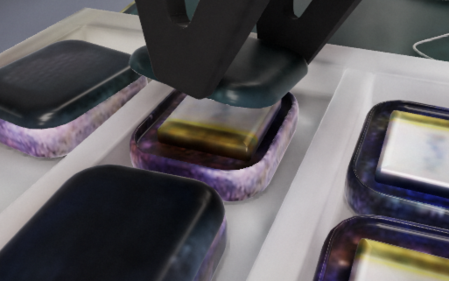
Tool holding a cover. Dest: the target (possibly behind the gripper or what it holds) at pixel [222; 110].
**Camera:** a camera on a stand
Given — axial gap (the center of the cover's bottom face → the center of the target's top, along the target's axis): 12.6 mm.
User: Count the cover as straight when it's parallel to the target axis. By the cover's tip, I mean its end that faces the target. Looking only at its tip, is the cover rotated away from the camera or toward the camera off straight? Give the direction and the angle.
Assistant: Toward the camera, 7°
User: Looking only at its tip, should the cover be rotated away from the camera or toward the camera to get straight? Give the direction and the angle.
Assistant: Away from the camera, 7°
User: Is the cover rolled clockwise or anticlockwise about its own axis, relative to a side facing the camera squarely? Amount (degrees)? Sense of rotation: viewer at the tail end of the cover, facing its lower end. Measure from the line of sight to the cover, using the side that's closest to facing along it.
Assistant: 21 deg clockwise
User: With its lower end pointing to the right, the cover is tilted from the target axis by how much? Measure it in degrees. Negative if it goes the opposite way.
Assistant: -11
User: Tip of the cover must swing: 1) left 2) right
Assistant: 2
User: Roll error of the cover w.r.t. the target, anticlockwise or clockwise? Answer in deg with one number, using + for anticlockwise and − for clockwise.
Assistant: -3
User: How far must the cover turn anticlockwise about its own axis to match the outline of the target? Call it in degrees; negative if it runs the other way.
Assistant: +3
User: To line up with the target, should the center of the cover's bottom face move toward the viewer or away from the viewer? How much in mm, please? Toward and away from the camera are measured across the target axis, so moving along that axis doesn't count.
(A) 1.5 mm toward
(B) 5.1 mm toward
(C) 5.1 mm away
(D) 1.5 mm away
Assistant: A
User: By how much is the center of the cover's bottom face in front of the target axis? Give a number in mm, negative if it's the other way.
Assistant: -1.5
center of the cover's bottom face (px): [225, 66]
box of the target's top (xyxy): [153, 78, 282, 148]
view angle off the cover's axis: 71 deg
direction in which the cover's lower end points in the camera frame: [-0.20, 0.84, 0.50]
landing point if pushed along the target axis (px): [227, 107]
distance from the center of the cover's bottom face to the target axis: 2.1 mm
